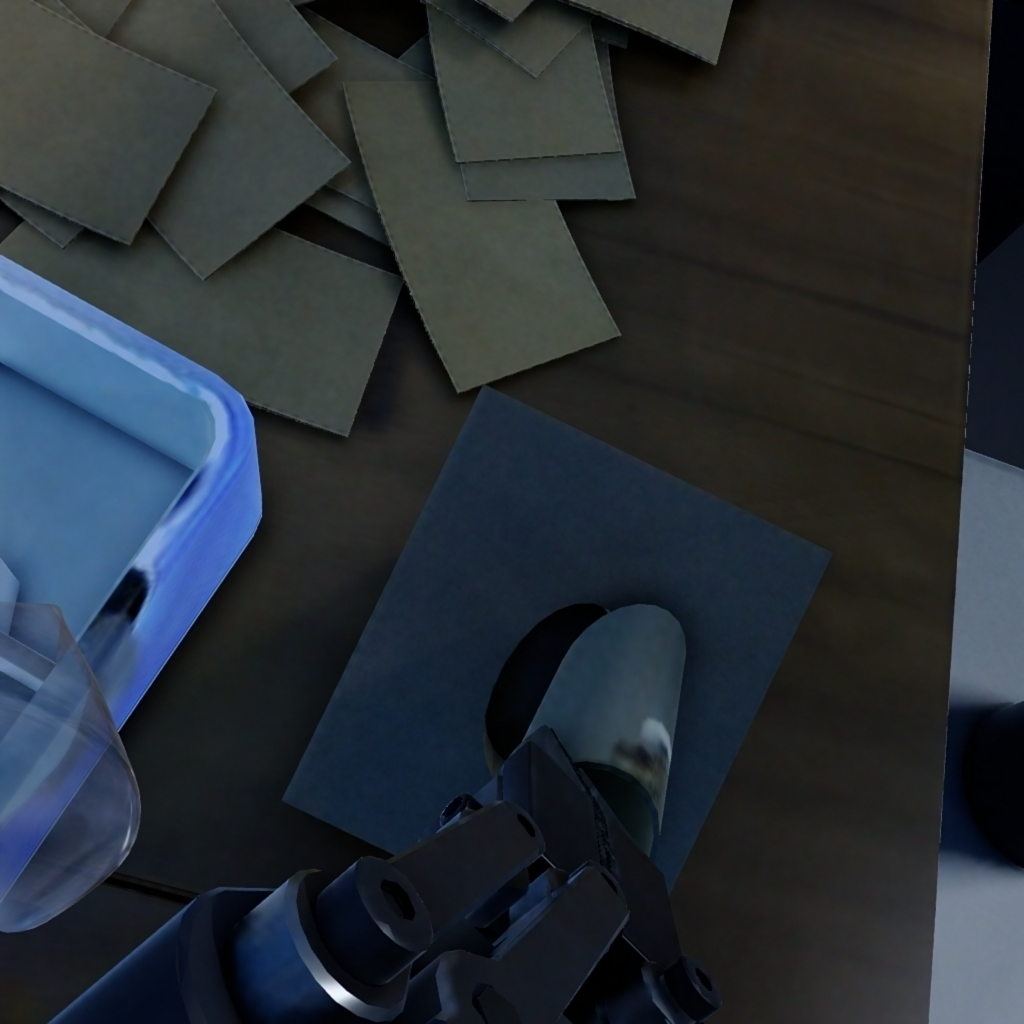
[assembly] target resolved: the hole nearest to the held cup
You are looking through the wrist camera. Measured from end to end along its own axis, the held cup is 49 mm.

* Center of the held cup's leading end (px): (619, 671)
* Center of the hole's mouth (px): (556, 699)
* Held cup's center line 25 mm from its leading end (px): (593, 757)
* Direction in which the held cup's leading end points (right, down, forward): [0.26, -0.48, 0.84]
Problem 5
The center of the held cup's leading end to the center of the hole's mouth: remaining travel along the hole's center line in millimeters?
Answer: Hard to tell from nearly end-on: about 0 to 15 mm. A look from the side would settle it.
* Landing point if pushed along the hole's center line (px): (613, 664)
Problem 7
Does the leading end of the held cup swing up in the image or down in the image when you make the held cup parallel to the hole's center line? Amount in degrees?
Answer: Down, 29.0°
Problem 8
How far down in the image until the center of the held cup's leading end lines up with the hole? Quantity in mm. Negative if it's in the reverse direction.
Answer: 7
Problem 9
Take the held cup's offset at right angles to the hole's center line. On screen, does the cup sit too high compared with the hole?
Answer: Yes
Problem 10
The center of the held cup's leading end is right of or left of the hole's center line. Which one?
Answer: Right
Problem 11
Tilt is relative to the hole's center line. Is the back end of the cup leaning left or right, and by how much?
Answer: Left, 15.6°
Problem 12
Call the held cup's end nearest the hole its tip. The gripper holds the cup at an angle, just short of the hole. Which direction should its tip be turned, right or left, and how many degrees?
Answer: Left, 15.6 degrees
